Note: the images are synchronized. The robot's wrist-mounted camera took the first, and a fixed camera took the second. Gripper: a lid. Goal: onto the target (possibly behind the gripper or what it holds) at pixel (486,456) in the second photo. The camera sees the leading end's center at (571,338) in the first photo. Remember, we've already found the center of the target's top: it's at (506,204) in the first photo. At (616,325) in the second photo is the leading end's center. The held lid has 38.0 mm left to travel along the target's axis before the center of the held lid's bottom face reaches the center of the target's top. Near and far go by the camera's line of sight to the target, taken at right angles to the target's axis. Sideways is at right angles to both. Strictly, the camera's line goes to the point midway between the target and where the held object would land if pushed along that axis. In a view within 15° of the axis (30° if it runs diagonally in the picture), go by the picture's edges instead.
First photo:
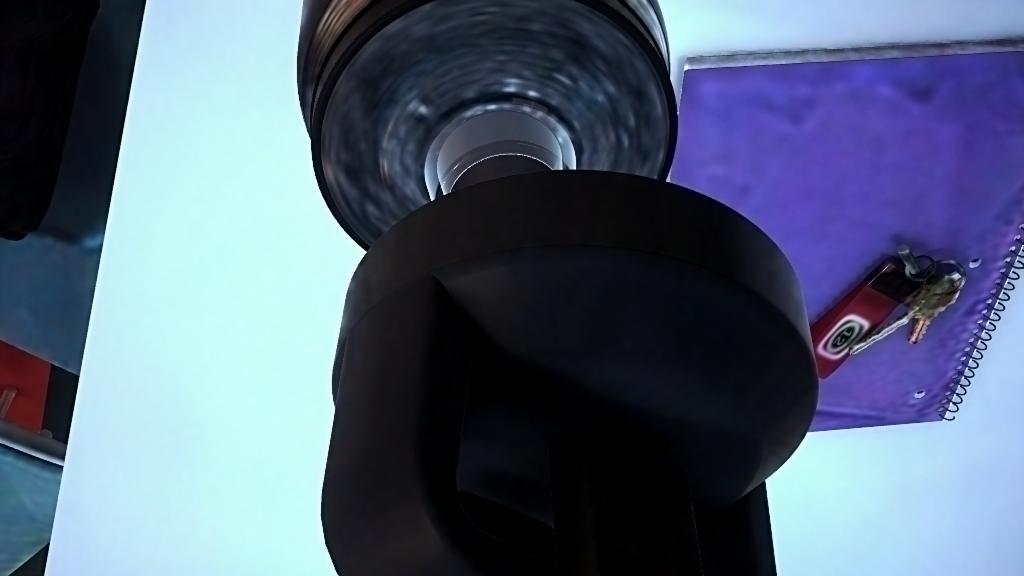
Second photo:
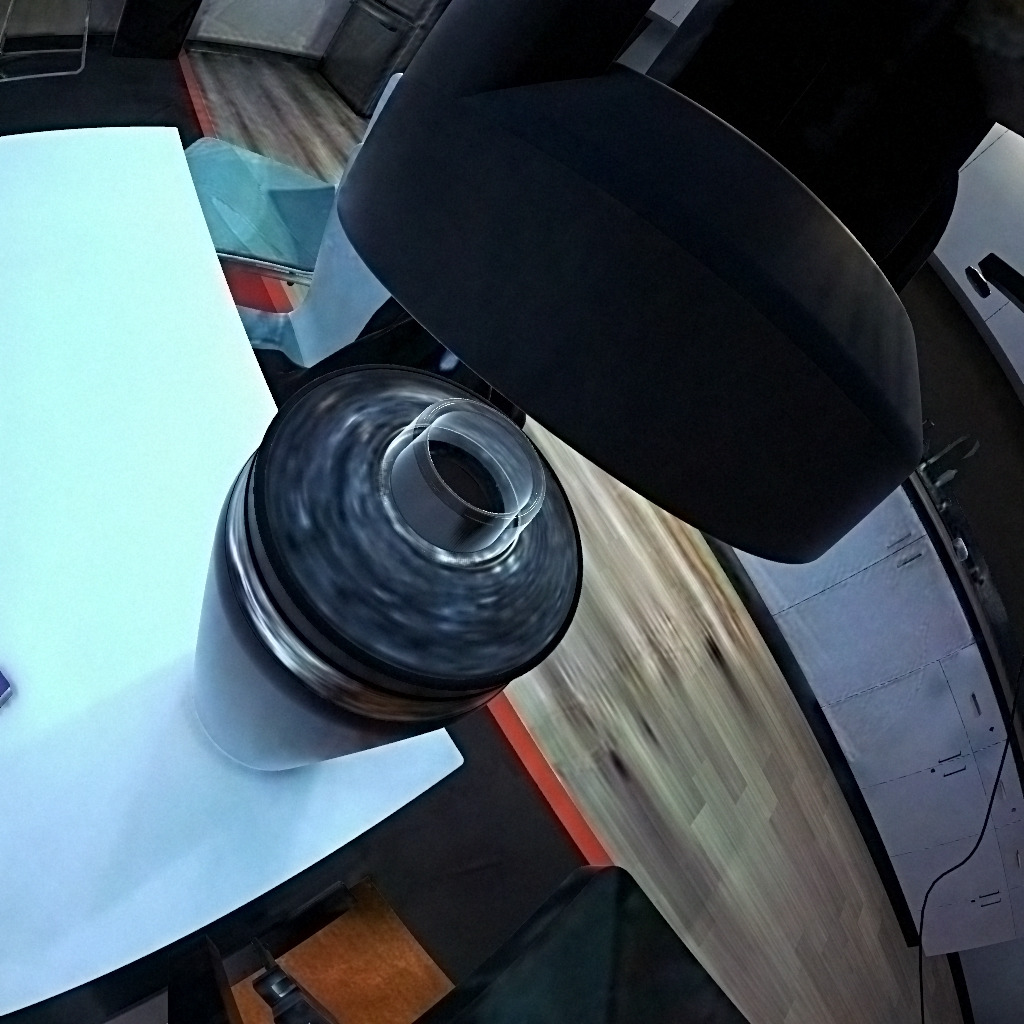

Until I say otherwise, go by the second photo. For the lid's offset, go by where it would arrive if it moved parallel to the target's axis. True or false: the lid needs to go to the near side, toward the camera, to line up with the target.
False
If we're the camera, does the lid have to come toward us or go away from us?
away from us
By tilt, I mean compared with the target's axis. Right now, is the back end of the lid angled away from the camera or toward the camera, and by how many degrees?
Away from the camera, 8 degrees
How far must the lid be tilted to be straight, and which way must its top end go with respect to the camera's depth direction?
8 degrees, top end toward the camera
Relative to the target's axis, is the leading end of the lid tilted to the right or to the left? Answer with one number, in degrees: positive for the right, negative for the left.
7
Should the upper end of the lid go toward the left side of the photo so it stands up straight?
No
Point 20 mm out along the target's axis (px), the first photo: (518,271)
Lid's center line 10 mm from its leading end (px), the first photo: (571,387)
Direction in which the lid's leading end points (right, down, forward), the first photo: [0.04, -0.75, 0.66]
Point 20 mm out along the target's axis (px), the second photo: (552,388)
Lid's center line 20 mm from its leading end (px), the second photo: (711,206)
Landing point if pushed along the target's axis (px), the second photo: (468,476)
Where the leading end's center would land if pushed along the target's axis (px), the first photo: (541,202)
